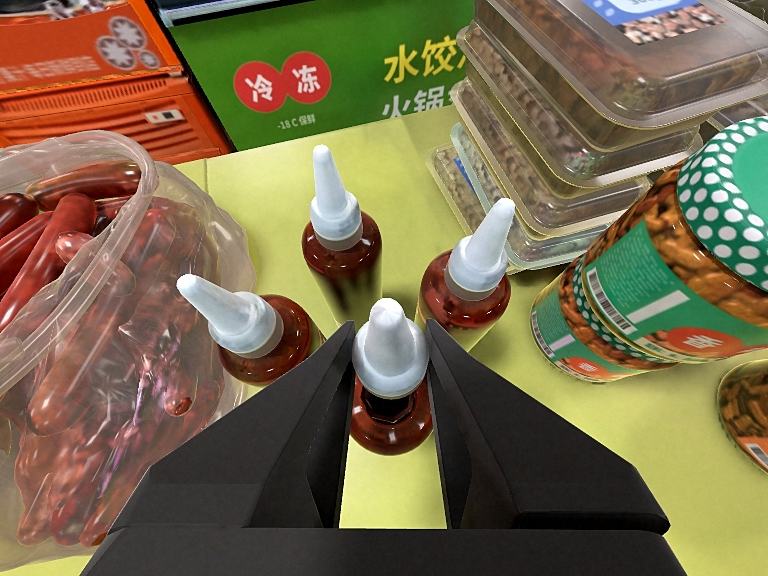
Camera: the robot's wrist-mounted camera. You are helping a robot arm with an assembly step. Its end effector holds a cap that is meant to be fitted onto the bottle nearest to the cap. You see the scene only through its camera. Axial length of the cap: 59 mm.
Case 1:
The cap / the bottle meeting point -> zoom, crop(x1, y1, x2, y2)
crop(300, 240, 500, 440)
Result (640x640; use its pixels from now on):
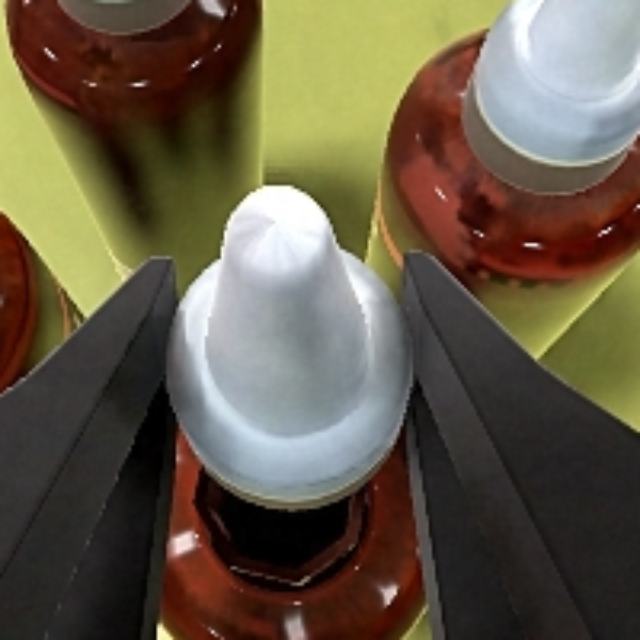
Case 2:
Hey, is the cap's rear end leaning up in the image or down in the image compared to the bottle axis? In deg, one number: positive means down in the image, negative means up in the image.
0
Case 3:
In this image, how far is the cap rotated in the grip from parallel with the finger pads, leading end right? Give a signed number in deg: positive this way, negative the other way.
0
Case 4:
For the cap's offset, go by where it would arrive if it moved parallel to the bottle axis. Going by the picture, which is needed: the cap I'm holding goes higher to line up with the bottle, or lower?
lower
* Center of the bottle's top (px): [281, 485]
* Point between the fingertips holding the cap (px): [288, 295]
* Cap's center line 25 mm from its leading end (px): [288, 343]
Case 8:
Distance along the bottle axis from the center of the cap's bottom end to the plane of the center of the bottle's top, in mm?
Unclear from nearly end-on: probably 0 to 11 mm. A look from the side would help.
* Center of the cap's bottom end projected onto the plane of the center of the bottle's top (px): [292, 401]
